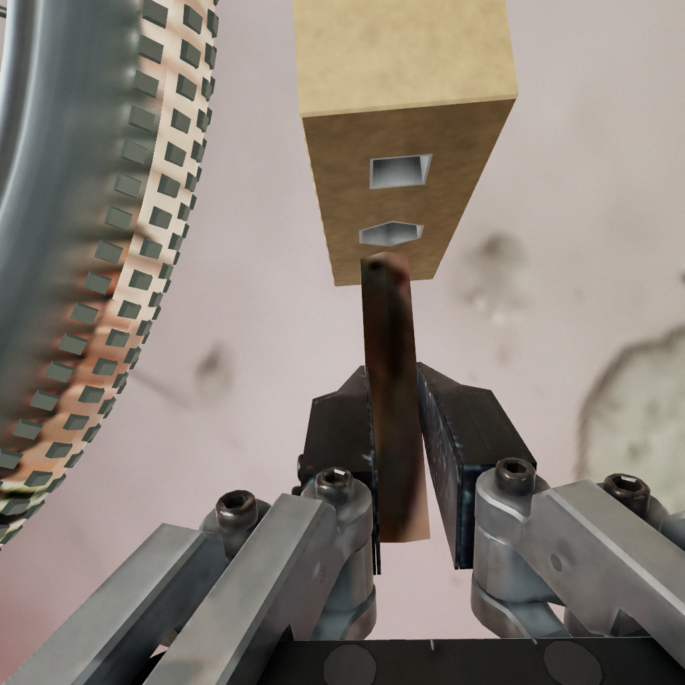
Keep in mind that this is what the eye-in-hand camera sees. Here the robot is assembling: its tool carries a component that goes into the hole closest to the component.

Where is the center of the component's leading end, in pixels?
(383, 262)
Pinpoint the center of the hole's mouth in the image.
(390, 234)
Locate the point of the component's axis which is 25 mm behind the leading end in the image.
(392, 346)
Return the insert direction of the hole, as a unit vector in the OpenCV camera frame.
[-0.07, -0.98, 0.18]
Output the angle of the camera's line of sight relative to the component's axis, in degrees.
66
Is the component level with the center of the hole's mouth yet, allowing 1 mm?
no
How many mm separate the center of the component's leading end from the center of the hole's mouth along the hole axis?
8.0 mm
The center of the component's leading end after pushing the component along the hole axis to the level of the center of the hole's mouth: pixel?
(381, 235)
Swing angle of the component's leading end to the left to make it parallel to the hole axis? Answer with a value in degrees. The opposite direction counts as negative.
-1
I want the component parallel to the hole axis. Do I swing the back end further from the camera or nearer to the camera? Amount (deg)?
5° further
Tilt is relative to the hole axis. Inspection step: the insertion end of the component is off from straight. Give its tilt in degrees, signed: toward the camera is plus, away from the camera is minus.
-5°
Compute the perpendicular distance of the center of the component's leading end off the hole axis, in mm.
2.7
